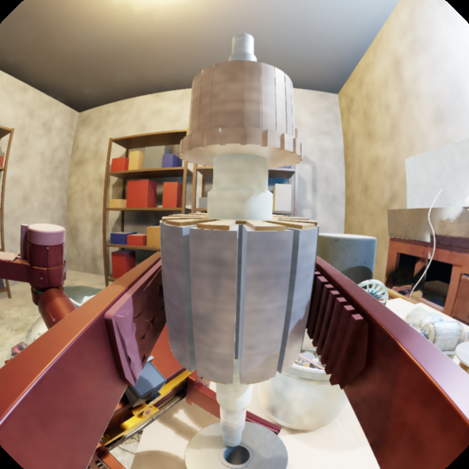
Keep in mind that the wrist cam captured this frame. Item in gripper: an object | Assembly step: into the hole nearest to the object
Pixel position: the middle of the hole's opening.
(236, 454)
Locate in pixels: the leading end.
(231, 440)
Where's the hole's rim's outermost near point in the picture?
(235, 464)
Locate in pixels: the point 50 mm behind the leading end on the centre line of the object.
(234, 390)
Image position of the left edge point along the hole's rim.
(223, 454)
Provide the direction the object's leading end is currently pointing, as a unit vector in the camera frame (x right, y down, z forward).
[-0.02, 0.99, 0.15]
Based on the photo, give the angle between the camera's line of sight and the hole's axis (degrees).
28°
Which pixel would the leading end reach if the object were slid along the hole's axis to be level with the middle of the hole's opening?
(231, 441)
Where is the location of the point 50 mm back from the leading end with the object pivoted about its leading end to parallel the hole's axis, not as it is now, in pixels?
(235, 383)
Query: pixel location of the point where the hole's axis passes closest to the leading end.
(236, 453)
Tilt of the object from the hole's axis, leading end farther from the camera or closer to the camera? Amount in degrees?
farther, 5°
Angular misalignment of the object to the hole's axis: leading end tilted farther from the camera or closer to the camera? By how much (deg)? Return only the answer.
farther, 5°
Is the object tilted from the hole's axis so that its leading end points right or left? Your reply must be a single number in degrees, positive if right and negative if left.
0
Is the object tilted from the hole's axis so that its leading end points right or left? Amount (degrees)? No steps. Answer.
0°
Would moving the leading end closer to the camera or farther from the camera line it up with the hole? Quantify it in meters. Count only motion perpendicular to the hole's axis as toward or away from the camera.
closer, 0.0097 m
